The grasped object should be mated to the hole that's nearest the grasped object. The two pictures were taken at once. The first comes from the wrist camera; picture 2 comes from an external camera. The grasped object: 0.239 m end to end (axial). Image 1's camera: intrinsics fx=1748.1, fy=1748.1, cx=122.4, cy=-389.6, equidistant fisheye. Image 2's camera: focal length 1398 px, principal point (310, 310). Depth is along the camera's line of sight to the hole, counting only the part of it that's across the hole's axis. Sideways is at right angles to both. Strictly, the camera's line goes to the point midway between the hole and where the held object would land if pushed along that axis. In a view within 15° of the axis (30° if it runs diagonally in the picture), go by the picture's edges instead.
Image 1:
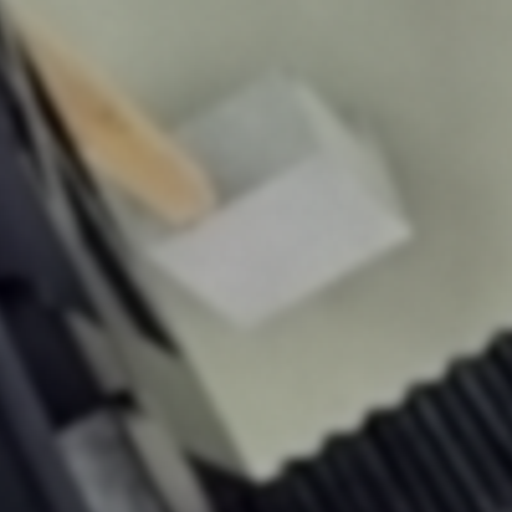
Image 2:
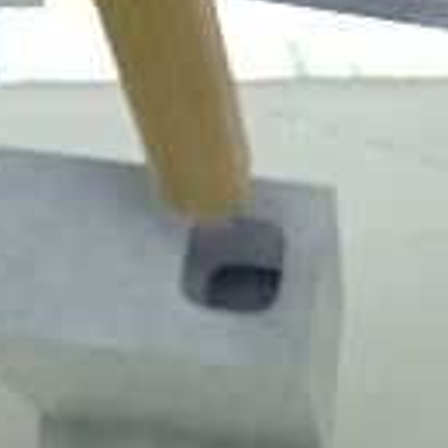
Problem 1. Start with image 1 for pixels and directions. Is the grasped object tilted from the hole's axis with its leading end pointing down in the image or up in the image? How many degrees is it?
Up, 0.6°

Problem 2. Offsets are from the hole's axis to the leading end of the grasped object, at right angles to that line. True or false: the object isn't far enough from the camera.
True

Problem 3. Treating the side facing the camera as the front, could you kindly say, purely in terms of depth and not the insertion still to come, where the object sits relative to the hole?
In front of it

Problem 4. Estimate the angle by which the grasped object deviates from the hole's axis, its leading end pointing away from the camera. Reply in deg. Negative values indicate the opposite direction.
11.9

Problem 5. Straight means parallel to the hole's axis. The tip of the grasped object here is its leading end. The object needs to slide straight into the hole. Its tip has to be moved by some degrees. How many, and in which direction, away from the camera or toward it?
11.9 degrees, toward the camera.
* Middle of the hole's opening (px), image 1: (172, 186)
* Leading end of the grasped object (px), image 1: (190, 199)
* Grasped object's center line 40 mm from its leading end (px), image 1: (93, 118)
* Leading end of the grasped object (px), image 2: (208, 188)
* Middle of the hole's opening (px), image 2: (233, 263)
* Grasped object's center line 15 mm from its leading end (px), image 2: (178, 79)
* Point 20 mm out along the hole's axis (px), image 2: (205, 176)
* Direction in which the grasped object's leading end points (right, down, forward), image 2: [0.09, 0.46, 0.88]
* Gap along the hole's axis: 2.8 mm
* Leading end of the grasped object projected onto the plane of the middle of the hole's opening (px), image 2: (212, 199)
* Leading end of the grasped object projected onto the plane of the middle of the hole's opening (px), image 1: (198, 206)

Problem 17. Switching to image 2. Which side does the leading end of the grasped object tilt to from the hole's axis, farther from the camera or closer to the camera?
Closer

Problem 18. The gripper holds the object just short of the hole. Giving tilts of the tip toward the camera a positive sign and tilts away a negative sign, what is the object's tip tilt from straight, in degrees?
+11.8°
